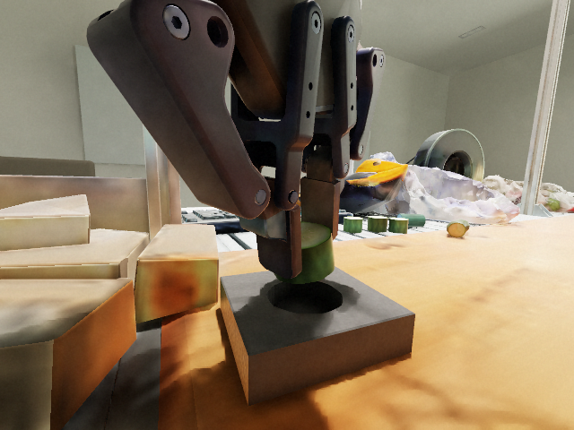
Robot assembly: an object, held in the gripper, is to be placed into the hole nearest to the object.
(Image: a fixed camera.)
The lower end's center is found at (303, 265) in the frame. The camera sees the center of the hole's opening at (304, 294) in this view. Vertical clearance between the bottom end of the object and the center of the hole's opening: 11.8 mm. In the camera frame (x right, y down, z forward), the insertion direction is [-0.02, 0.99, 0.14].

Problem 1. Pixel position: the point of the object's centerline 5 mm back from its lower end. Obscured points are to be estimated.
(302, 257)
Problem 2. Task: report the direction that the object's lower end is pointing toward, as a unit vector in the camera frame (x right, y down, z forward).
[0.16, 0.92, 0.35]
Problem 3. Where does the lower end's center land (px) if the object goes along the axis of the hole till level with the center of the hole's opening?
(303, 284)
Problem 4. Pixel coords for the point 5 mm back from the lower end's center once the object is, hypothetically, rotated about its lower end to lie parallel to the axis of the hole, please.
(304, 256)
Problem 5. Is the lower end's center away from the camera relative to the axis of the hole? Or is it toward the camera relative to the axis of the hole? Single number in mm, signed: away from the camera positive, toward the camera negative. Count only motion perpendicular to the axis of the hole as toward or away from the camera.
13
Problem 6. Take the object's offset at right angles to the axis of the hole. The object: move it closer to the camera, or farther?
Closer
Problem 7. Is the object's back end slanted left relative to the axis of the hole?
Yes
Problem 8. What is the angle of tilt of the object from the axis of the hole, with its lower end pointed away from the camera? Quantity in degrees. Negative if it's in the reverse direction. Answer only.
13.5
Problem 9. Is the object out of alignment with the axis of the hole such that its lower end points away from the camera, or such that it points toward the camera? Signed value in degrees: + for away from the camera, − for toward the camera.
13.5
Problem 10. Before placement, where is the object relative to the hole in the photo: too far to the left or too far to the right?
It's too far to the left.
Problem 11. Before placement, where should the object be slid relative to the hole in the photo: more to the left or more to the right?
It should be slid more to the right.
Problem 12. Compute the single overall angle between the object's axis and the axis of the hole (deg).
16.3
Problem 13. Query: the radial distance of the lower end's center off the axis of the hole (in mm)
13
